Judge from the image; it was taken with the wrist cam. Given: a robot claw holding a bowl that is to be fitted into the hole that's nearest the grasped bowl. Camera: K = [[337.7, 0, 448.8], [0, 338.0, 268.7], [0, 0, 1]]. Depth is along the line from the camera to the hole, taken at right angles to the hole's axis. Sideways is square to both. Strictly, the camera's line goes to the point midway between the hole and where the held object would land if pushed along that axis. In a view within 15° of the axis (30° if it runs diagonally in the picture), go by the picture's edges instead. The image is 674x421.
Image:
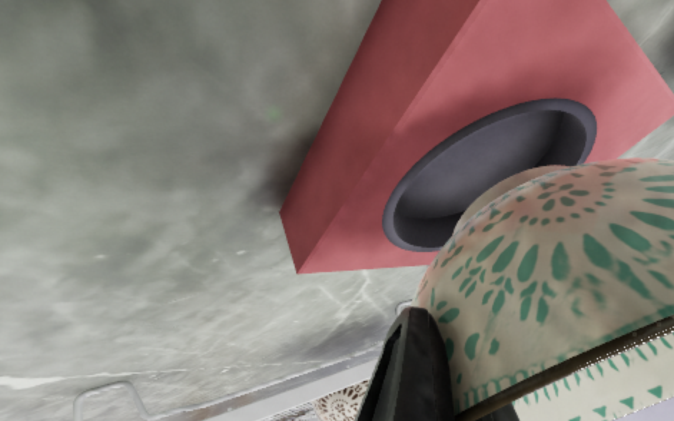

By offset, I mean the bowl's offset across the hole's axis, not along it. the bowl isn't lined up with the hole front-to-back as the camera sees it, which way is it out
forward, toward the camera

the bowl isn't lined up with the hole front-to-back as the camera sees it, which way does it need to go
back, away from the camera

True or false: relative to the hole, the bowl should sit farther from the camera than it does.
True

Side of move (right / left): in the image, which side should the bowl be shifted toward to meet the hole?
Left

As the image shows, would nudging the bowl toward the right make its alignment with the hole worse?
Yes

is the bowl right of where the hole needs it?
yes

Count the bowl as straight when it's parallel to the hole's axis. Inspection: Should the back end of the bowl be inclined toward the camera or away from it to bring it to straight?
The back end should be inclined 16° away from the camera.

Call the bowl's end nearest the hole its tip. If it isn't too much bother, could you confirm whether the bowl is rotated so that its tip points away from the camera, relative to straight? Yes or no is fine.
Yes

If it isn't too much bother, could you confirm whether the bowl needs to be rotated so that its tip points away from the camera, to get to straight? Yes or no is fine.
No
